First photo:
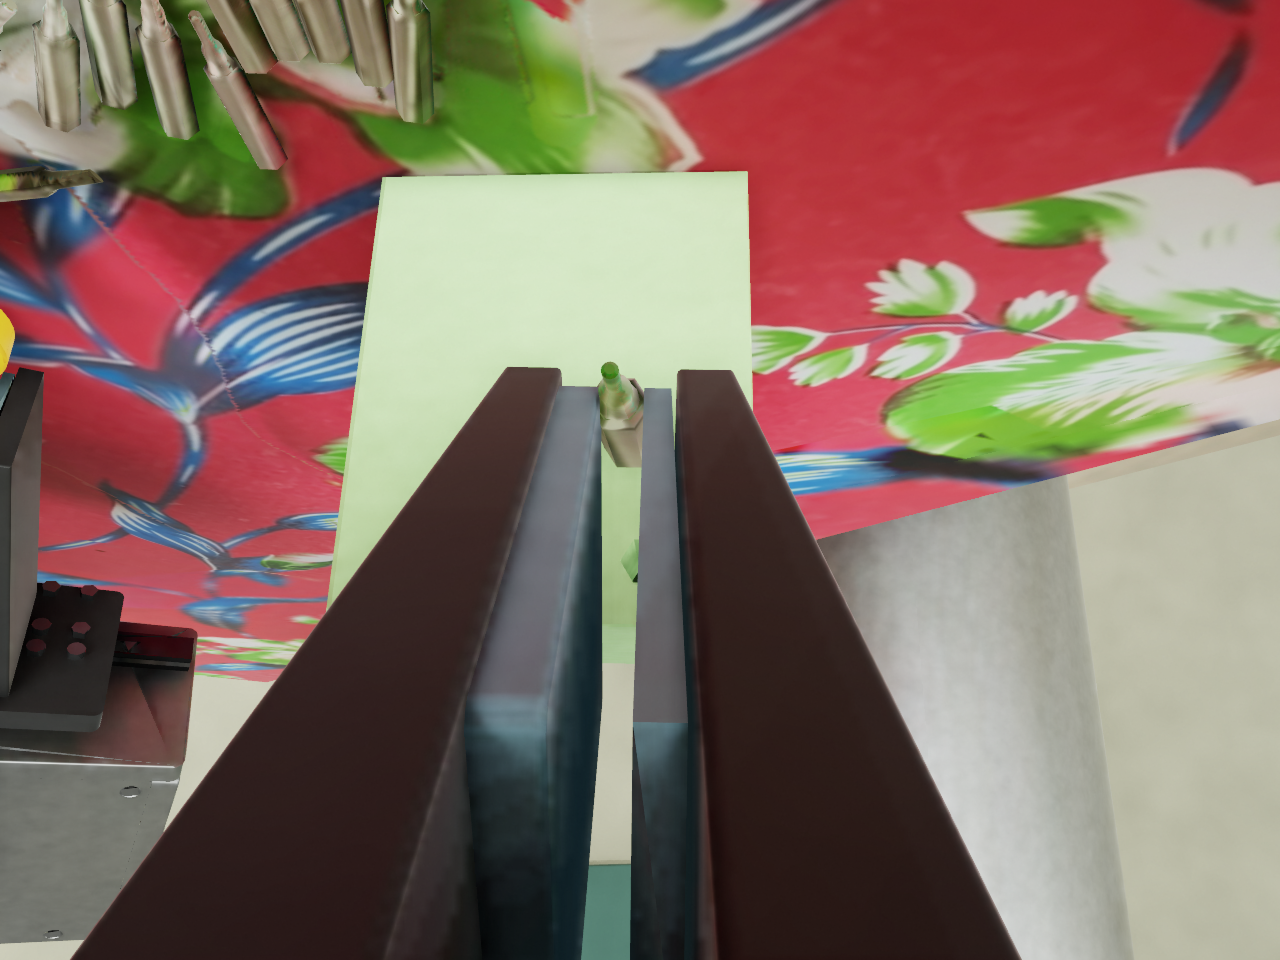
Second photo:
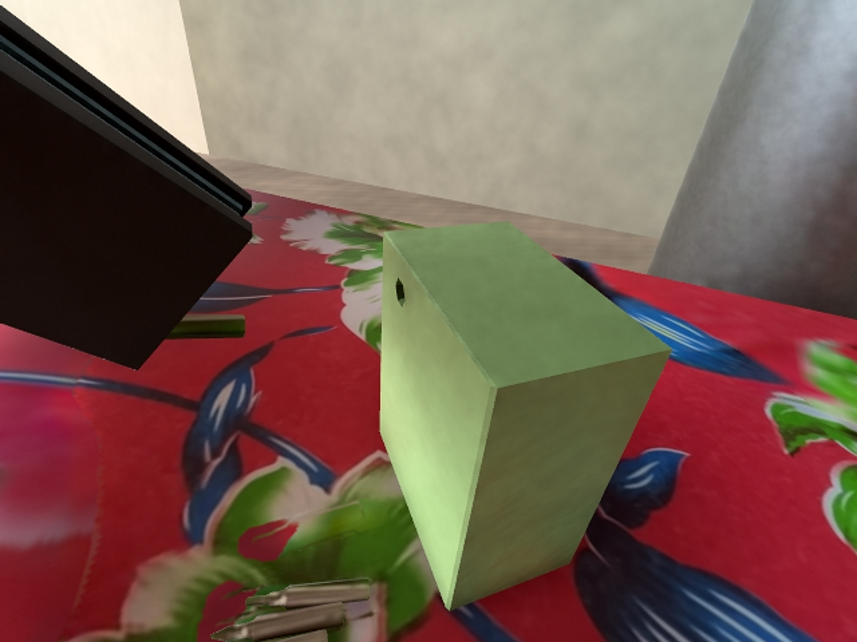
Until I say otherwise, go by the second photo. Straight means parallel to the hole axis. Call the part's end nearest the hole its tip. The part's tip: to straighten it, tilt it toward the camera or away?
Toward, by 4.7°.

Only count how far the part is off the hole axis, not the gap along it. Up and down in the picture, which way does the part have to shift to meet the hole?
Up

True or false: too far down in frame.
True

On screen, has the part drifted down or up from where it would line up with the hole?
Down

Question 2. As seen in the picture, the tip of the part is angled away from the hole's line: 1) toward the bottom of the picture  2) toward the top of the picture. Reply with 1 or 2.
1

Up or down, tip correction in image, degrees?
Up 8.0°

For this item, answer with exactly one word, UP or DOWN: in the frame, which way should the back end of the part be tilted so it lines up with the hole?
DOWN

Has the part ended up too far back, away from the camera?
Yes

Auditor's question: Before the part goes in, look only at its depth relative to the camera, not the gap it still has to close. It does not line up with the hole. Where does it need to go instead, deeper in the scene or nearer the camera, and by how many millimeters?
Nearer the camera, 1.3 mm
